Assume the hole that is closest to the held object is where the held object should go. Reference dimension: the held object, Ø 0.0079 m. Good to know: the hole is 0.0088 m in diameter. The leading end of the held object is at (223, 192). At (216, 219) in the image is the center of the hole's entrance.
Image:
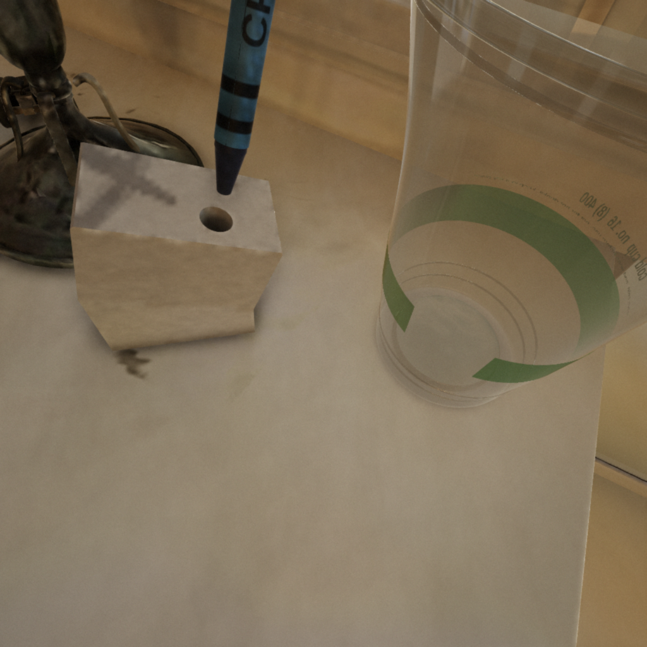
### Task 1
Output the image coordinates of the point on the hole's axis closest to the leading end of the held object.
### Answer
(224, 192)

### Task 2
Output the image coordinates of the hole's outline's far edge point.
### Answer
(219, 208)

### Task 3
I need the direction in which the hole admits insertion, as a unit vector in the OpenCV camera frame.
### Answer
[-0.41, 0.49, 0.77]

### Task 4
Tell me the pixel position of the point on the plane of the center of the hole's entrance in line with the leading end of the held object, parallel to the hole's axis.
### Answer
(215, 219)

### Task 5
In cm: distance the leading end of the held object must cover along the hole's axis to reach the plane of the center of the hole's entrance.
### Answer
1.0 cm

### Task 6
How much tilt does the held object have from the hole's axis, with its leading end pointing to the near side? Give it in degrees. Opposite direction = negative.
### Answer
+16.3

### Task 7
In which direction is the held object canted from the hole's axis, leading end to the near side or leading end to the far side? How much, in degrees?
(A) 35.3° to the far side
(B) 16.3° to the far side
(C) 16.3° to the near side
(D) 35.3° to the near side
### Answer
C

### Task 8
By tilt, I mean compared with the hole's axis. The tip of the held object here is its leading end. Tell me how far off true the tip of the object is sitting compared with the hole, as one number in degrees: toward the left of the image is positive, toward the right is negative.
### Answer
-6.9°

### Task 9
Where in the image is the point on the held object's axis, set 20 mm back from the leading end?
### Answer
(237, 106)

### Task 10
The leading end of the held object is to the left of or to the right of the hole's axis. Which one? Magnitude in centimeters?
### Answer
0.0 cm

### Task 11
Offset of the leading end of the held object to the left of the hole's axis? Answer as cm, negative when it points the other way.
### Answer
0.0

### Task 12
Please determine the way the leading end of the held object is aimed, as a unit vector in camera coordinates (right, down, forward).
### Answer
[-0.30, 0.73, 0.61]
